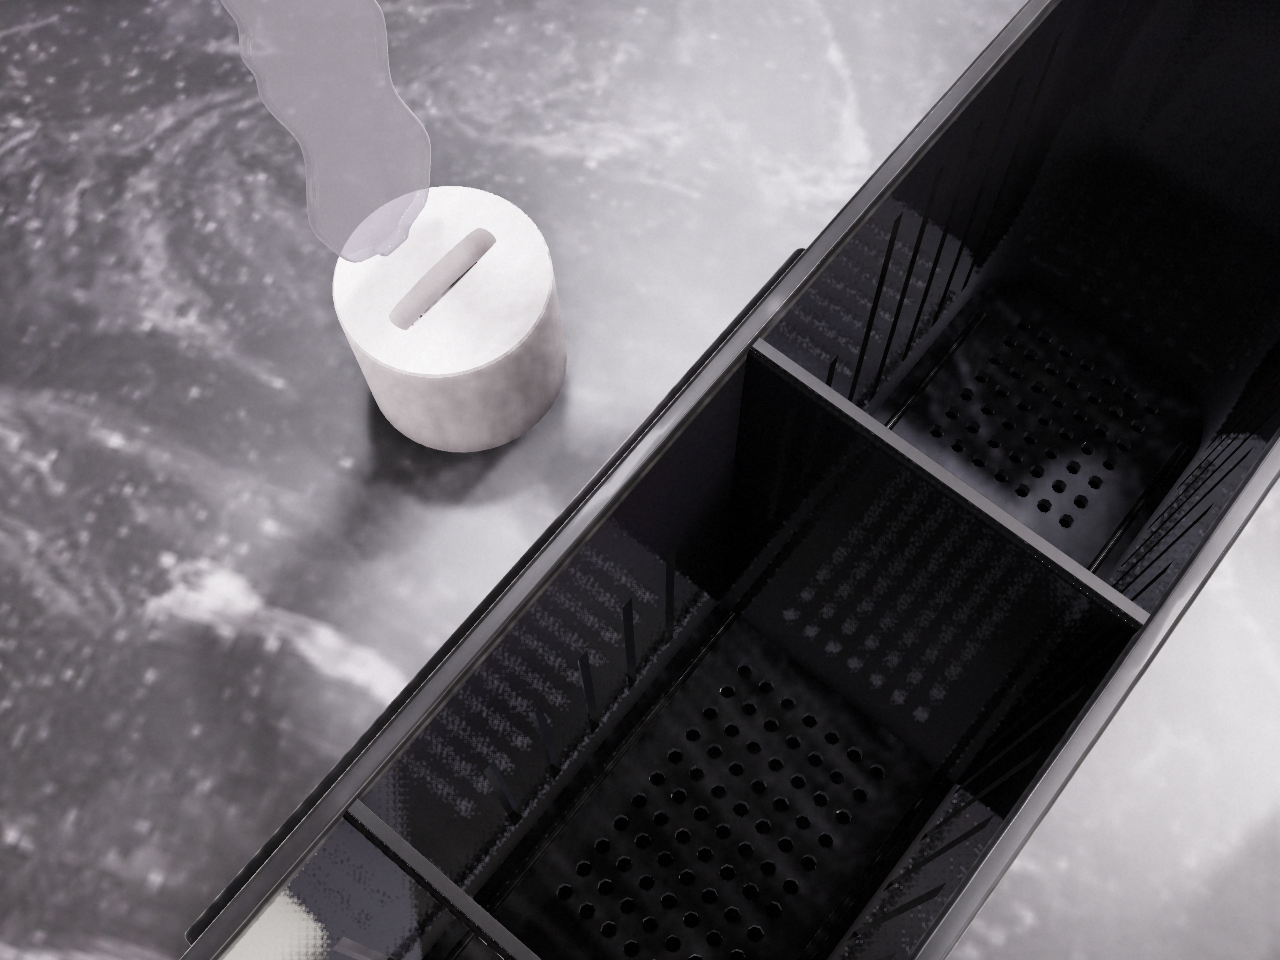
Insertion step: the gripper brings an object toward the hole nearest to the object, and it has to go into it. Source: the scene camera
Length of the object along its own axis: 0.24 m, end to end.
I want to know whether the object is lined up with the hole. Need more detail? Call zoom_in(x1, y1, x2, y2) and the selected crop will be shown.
zoom_in(160, 0, 670, 510)
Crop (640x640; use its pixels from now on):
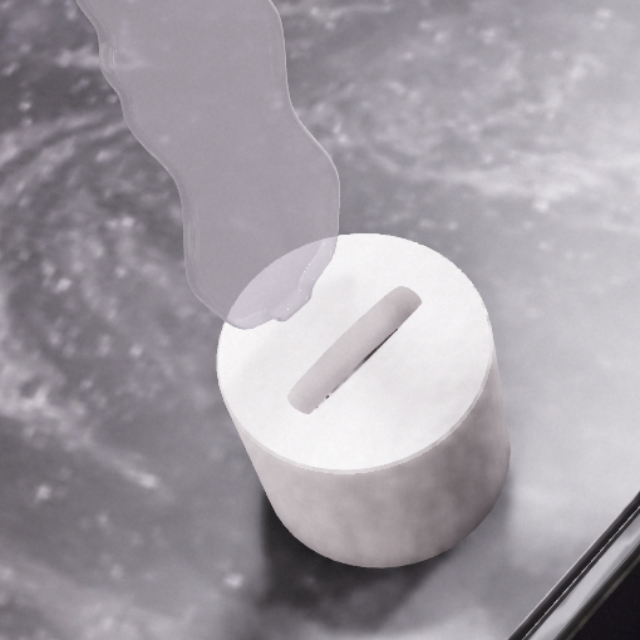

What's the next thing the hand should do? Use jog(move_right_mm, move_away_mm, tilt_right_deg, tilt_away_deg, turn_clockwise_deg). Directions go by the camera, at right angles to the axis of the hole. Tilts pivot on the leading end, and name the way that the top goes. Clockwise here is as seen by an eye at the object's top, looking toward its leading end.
jog(6.8, -8.5, 1, -11, 0)

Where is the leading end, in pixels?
(293, 311)

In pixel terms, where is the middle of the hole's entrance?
(354, 348)

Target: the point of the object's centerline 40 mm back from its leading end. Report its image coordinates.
(214, 106)

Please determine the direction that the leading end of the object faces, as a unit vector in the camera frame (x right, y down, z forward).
[0.12, 0.54, 0.83]

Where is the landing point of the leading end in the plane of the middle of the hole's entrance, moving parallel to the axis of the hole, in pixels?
(295, 315)

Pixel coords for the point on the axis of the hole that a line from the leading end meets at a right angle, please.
(352, 343)
